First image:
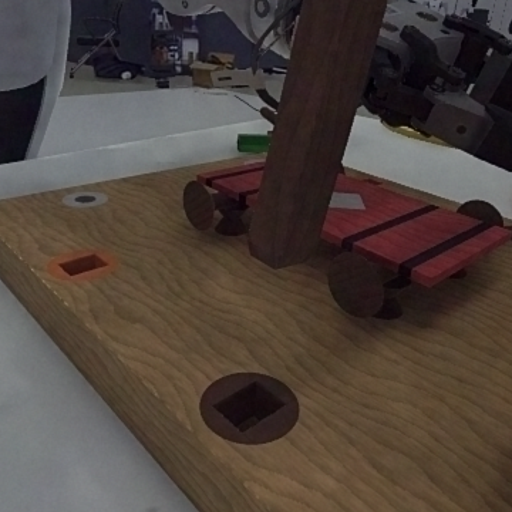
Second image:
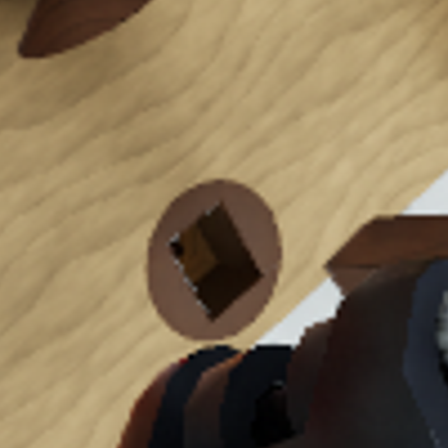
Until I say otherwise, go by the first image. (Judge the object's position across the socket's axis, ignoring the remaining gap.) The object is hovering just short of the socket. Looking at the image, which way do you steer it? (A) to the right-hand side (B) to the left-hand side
B

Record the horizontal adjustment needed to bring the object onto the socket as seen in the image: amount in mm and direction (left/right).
4.5 mm left

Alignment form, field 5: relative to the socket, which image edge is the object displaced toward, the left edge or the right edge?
Right edge

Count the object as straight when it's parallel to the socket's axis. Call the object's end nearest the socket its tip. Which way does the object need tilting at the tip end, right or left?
Right

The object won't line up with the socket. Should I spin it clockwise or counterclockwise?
Spin it 4° clockwise.

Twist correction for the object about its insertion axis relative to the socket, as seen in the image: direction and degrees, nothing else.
clockwise 4°

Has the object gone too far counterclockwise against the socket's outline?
Yes

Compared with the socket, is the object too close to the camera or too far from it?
Too far

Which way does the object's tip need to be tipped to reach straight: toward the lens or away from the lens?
Away from the lens, by 4°.
